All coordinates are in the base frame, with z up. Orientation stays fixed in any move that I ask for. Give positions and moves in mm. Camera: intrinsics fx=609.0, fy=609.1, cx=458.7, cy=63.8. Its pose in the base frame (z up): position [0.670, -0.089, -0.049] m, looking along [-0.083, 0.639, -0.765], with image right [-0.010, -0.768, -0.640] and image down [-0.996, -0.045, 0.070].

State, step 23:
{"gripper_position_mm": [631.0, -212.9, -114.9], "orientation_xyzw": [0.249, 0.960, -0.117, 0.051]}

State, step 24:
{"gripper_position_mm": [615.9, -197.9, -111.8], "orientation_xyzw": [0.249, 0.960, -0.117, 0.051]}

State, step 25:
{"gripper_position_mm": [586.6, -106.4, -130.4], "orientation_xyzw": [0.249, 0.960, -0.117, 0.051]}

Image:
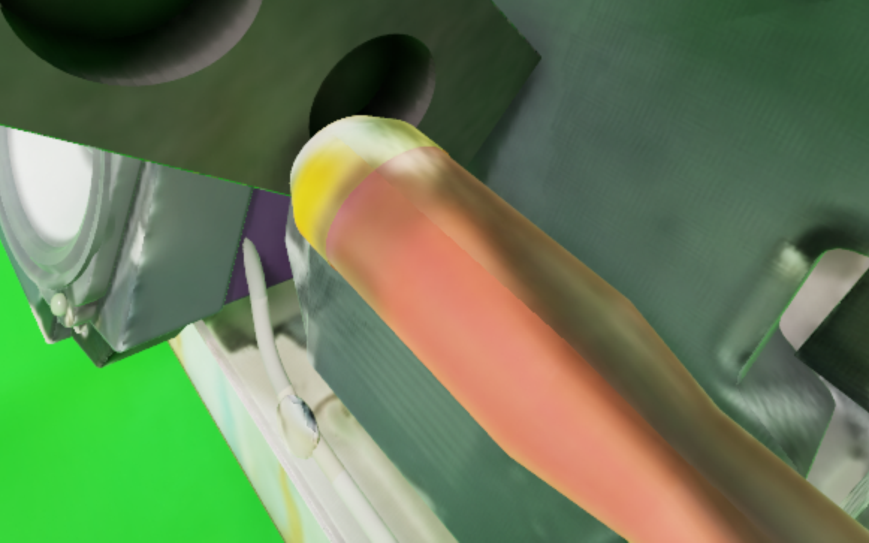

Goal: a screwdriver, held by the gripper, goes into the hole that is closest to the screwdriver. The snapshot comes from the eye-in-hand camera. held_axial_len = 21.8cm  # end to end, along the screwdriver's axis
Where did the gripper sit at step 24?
[615.9, -197.9, -111.8]
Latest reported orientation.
[0.249, 0.960, -0.117, 0.051]
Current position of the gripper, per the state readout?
[586.6, -106.4, -130.4]
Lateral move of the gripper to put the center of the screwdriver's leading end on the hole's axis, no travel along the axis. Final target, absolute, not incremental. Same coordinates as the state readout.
[595.7, -110.6, -139.0]
